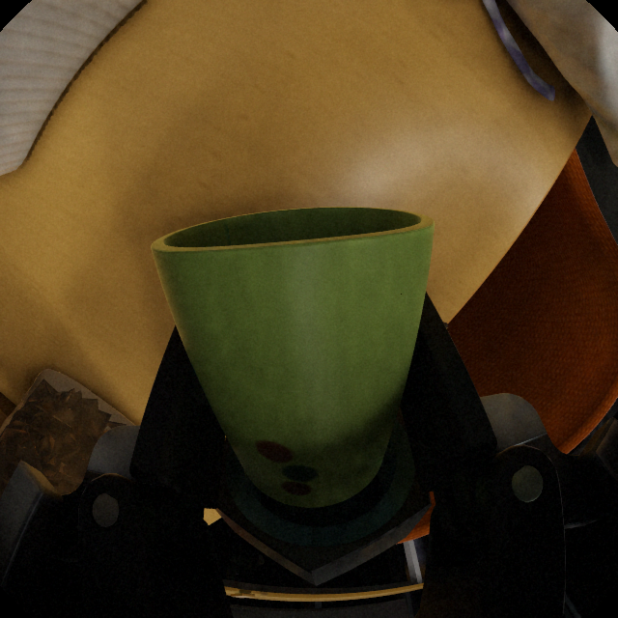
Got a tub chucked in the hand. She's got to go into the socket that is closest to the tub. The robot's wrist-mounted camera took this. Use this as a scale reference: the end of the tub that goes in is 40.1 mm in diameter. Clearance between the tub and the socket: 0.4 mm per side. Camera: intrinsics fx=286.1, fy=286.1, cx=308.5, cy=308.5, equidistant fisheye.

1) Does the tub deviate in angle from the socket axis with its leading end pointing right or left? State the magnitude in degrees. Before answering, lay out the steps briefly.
Leading end at [312, 448]
50 mm back along its center line: [294, 250]
If it were straight, that would be at [298, 256]
The difference has a component of 4.9 px left
At about 6.23 px/mm, that's 4.9 / 6.23 = 0.8 mm
Its tail end leans asin(0.8 / 50) = 1° that way, so its leading end points right
So: Right, 1°
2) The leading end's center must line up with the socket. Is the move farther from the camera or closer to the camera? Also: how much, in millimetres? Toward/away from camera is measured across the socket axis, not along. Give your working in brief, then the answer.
Leading end at [312, 448], socket at [319, 455]
Gap along the axis ≈ 4.0 mm
Pushed straight in, it lands at [313, 455]
Its miss has a component of 0.3 px farther from the camera
Scale that way ≈ 3.05 px/mm
Offset = 0.3 / 3.05 = 0.1 mm
So: Closer, 0.1 mm
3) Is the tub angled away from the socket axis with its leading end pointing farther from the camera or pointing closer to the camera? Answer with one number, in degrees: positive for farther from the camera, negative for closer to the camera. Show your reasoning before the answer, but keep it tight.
Leading end at [312, 448]
50 mm back along its center line: [294, 250]
If it were straight, that would be at [298, 256]
The difference has a component of 7.3 px farther from the camera
At about 1.87 px/mm, that's 7.3 / 1.87 = 3.9 mm
Its tail end leans asin(3.9 / 50) = 4° that way, so its leading end points closer to the camera
So: -4
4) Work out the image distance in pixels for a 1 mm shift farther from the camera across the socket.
3.0
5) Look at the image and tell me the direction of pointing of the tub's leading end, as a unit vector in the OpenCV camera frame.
[0.07, 0.91, 0.41]
